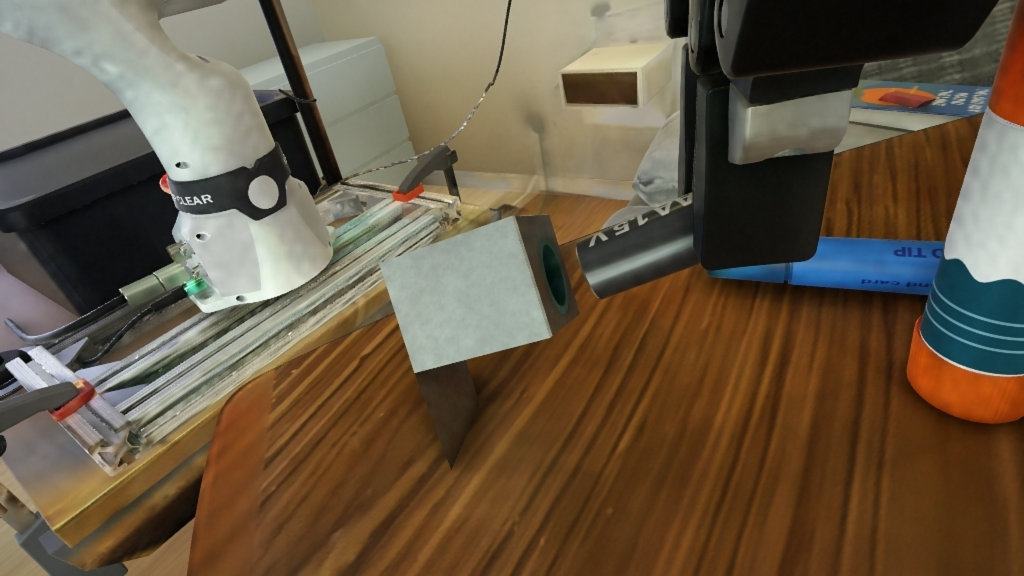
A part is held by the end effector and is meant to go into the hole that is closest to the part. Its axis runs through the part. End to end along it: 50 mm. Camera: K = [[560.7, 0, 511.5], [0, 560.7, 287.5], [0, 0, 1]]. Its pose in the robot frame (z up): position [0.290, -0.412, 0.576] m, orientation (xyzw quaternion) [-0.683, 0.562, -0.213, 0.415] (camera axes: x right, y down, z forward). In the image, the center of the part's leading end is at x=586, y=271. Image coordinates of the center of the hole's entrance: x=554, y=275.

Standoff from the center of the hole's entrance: 10 mm
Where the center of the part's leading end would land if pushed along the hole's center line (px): x=548, y=282
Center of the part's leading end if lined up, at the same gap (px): x=591, y=263

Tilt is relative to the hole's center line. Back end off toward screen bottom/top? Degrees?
Toward screen top, 5°

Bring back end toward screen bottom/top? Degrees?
Toward screen bottom, 5°

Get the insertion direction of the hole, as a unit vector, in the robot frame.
[-0.13, 0.95, -0.27]

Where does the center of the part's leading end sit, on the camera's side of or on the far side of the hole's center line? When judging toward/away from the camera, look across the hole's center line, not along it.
Camera's side

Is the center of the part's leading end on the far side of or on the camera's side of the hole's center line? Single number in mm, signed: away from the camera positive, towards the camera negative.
-7

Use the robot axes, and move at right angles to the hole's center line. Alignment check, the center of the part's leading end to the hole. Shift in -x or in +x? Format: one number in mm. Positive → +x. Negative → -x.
7

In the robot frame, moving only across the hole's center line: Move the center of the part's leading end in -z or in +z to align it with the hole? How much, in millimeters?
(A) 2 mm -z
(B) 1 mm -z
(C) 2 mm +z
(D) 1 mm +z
A

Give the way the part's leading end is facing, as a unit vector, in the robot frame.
[-0.20, 0.92, -0.33]

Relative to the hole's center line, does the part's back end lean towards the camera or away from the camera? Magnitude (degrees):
Away, 1 degree

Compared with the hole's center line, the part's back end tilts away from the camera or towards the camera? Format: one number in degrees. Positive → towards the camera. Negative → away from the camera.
-1

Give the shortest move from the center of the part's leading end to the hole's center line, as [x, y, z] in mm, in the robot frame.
[6.5, 0.3, -2.3]
